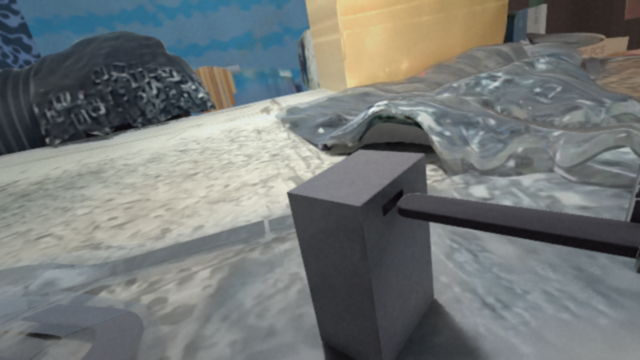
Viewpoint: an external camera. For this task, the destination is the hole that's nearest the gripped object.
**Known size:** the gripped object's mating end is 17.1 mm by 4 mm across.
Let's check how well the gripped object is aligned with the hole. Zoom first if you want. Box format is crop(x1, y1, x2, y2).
crop(370, 90, 580, 300)
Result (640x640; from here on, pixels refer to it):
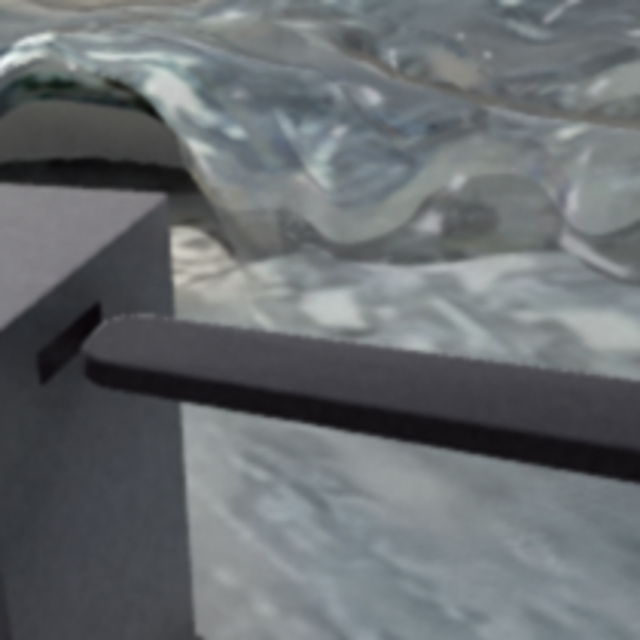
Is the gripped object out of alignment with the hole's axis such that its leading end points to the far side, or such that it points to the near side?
near side
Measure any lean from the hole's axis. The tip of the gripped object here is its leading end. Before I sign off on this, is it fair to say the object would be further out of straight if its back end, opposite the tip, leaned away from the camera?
Yes
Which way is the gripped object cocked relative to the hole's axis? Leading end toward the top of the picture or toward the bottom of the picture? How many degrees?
down, 1°
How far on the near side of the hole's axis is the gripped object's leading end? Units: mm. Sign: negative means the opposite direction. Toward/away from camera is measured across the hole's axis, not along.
0
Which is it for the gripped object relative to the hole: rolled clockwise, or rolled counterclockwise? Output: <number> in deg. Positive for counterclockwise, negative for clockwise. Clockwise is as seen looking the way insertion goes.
-4
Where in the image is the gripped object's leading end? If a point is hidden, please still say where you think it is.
(92, 344)
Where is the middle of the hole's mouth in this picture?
(71, 341)
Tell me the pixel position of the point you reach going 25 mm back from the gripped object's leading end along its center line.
(289, 375)
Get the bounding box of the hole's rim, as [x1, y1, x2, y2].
[36, 299, 103, 388]
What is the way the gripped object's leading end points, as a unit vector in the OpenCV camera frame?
[-0.81, -0.11, 0.57]
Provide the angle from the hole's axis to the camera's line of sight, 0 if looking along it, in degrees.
63°
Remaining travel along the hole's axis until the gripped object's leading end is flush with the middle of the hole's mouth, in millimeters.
3 mm
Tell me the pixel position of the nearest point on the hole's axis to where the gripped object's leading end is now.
(93, 345)
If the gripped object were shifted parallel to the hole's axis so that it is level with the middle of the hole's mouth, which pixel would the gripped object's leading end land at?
(70, 340)
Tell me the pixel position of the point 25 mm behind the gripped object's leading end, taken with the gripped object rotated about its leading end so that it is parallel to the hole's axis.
(283, 376)
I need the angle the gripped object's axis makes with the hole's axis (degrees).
5°
